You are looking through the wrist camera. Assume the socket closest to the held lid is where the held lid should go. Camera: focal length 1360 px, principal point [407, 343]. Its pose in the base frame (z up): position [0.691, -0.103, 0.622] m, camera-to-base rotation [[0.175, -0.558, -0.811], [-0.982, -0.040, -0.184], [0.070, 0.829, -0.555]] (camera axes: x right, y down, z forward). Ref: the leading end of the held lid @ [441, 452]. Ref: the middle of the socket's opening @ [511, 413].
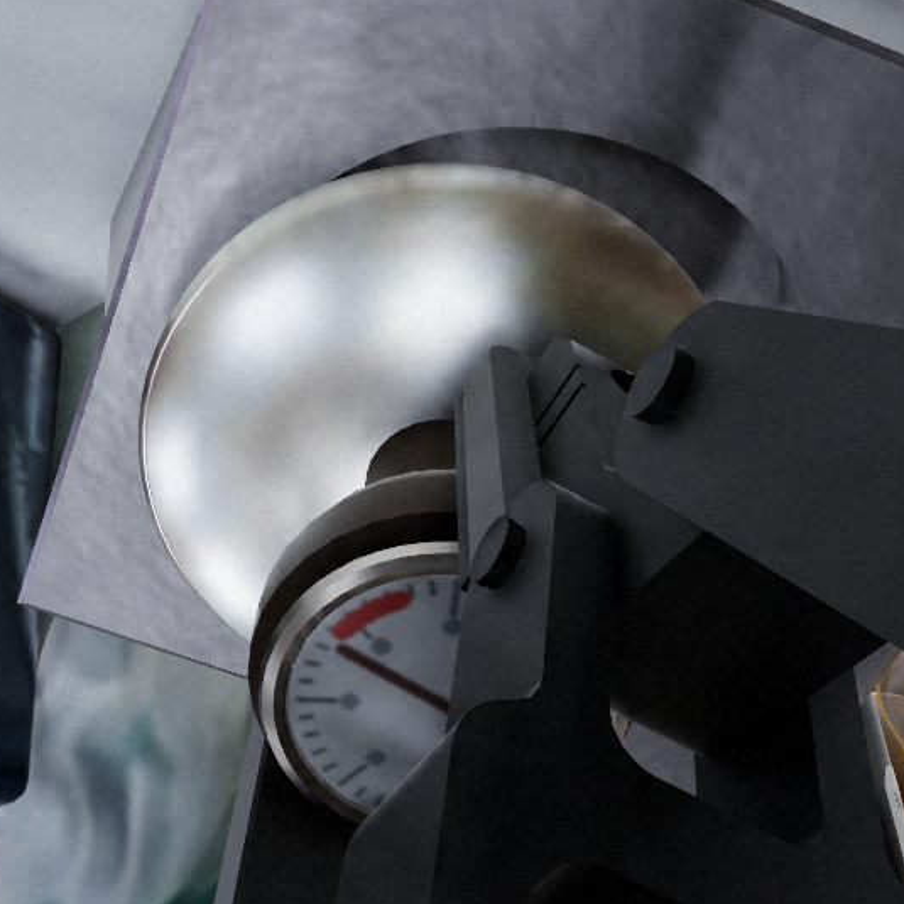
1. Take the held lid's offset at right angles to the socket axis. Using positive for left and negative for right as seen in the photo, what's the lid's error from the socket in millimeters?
+9 mm

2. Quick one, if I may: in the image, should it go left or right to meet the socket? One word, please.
right

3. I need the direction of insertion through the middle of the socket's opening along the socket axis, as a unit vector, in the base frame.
[-0.43, -0.21, -0.88]

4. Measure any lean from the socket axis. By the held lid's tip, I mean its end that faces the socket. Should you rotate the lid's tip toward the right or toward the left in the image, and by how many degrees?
Toward the right, 3°

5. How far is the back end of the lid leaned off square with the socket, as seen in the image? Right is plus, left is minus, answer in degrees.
3°

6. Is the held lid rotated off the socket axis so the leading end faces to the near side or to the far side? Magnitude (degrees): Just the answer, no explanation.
5° to the far side

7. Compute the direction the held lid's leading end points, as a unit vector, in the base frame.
[-0.51, -0.17, -0.84]

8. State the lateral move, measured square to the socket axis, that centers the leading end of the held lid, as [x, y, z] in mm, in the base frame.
[1.7, -8.3, 1.1]

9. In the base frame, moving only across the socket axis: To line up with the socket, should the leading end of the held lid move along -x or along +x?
+x

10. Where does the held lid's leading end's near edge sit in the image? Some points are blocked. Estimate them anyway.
[447, 162]

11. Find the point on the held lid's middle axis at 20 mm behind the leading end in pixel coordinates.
[442, 540]

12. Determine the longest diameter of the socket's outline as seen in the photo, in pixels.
607

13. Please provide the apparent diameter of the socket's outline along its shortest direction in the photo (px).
515

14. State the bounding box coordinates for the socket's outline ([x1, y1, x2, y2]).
[212, 128, 819, 644]

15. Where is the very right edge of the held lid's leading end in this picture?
[741, 457]

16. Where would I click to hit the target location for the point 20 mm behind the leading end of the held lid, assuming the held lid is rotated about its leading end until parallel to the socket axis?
[433, 554]

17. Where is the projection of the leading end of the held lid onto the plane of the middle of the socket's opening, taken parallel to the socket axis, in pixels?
[444, 411]

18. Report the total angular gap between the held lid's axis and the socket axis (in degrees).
6
